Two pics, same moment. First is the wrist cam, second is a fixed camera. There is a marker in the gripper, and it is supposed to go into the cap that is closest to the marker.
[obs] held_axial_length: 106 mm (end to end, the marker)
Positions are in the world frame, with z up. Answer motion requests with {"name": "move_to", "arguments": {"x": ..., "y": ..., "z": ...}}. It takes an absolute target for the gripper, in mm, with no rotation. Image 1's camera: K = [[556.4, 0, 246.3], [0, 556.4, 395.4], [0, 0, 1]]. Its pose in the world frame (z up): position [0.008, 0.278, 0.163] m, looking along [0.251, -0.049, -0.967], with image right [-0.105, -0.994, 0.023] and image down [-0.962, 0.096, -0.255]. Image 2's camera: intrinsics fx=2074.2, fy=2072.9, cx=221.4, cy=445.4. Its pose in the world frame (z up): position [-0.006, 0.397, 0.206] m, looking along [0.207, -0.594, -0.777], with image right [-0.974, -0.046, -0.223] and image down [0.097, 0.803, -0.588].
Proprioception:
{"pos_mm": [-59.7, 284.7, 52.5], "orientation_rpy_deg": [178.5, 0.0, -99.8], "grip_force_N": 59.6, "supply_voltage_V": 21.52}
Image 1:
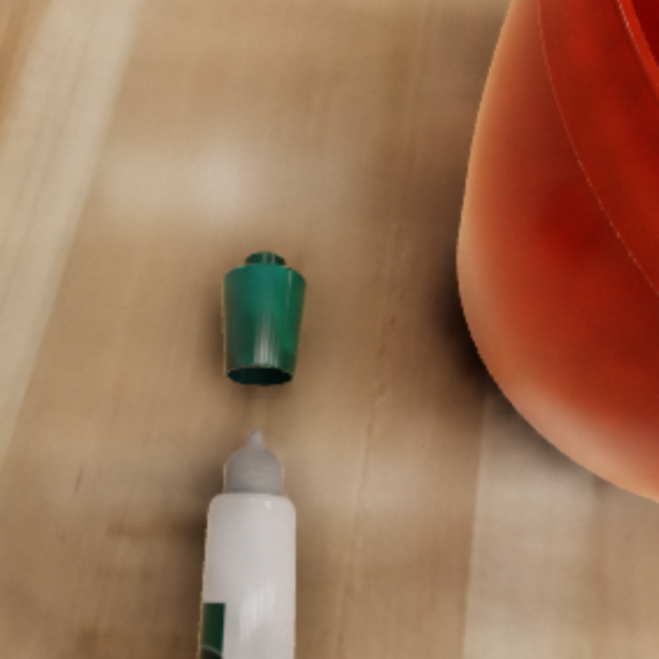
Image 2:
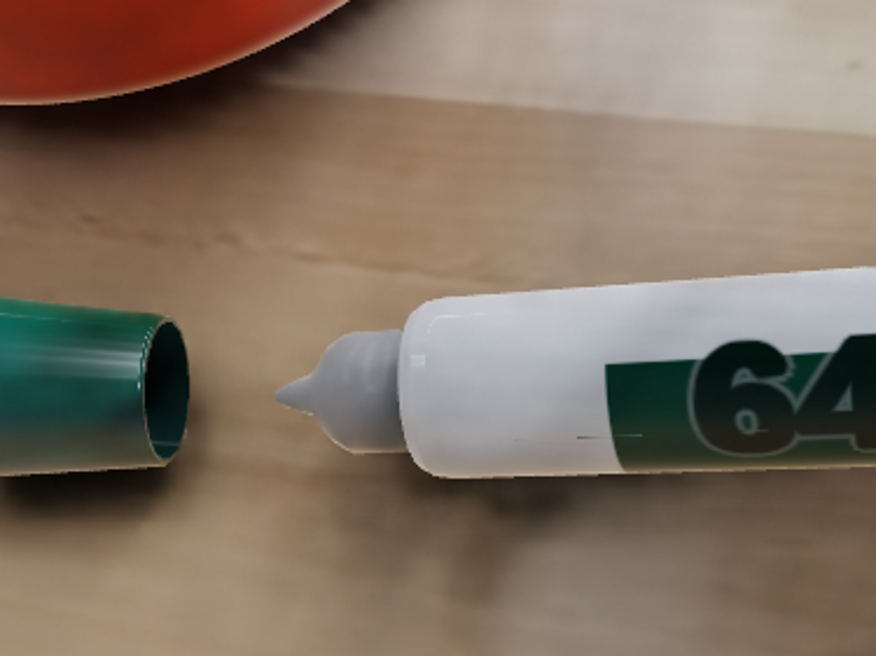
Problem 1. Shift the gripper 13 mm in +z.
{"name": "move_to", "arguments": {"x": -59.7, "y": 284.7, "z": 65.5}}

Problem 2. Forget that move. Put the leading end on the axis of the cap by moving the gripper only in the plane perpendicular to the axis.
{"name": "move_to", "arguments": {"x": -59.8, "y": 284.3, "z": 52.5}}
